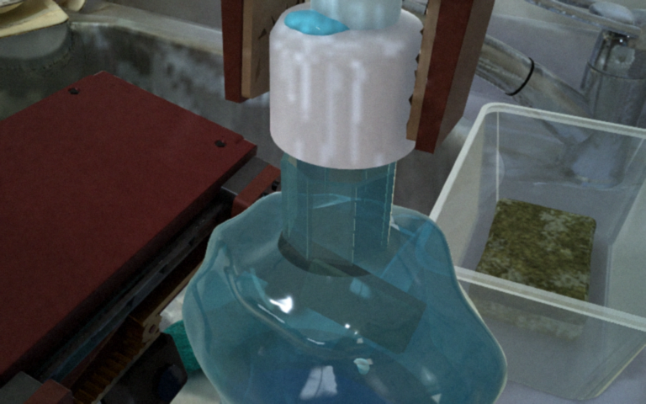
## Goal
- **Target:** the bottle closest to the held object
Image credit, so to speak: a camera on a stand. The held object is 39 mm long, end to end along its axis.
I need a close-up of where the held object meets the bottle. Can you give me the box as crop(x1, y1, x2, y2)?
crop(210, 0, 500, 290)
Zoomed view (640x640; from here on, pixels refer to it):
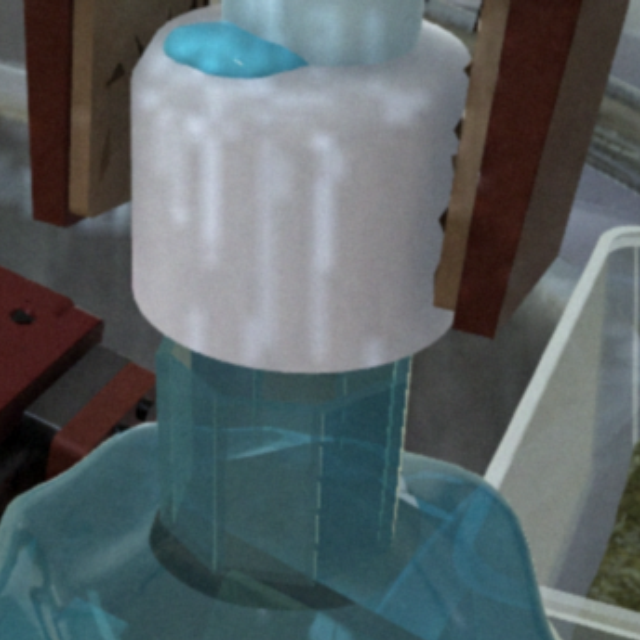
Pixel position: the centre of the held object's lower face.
[295, 285]
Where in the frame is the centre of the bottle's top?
[287, 342]
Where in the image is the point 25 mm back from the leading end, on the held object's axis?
[312, 24]
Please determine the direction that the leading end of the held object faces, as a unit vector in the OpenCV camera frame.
[-0.04, 0.81, 0.58]
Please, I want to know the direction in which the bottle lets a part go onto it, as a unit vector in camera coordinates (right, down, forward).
[-0.01, 0.82, 0.57]
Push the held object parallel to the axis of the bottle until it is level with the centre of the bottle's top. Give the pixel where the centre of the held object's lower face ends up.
[294, 334]
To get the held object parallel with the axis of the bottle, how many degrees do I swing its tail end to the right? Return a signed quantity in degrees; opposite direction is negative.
-1
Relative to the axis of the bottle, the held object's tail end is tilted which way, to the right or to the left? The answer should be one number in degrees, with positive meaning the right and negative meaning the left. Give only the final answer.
1
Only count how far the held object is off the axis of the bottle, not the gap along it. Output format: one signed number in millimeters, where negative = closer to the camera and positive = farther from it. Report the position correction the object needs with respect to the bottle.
-1
